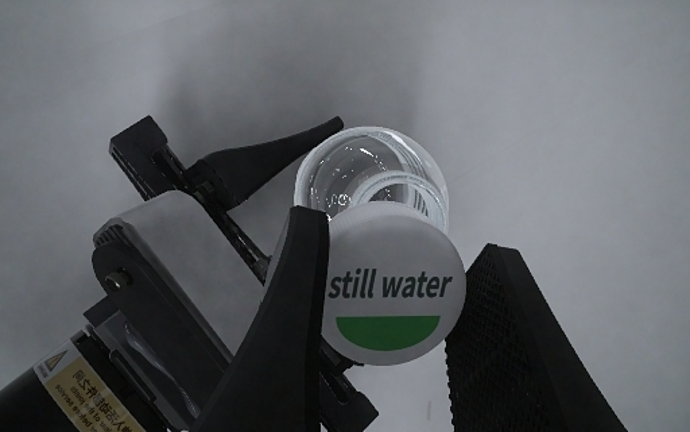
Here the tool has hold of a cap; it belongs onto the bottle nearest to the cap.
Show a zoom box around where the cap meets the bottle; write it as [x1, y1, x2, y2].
[240, 130, 490, 380]
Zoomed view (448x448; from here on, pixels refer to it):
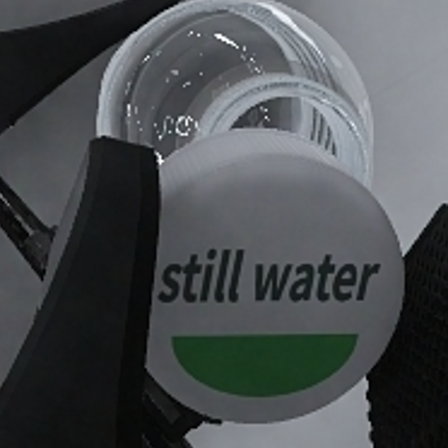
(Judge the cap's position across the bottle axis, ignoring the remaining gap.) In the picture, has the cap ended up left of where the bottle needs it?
Yes
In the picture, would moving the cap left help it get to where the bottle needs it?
No
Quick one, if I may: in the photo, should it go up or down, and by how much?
Up, 6.5 mm
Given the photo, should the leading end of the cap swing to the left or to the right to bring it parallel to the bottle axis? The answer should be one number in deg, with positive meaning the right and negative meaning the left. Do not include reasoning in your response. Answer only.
+5
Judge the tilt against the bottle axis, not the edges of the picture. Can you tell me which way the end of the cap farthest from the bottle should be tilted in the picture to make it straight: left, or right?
Left
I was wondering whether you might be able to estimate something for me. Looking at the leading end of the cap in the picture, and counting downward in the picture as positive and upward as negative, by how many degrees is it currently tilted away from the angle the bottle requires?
-9°
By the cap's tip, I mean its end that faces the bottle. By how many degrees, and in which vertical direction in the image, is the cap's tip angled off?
9° up
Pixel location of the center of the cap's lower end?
(246, 258)
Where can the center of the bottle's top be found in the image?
(289, 169)
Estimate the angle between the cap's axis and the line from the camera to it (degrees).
23°
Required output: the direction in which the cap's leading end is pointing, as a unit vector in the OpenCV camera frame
[-0.15, -0.25, 0.96]
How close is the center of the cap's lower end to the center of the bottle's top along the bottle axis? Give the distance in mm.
Can't tell exactly when looking along the axis: roughly 27 to 44 mm. A look from the side would settle it.
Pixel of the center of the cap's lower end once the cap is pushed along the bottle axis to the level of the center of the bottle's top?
(218, 212)
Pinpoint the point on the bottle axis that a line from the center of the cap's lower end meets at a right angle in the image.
(338, 202)
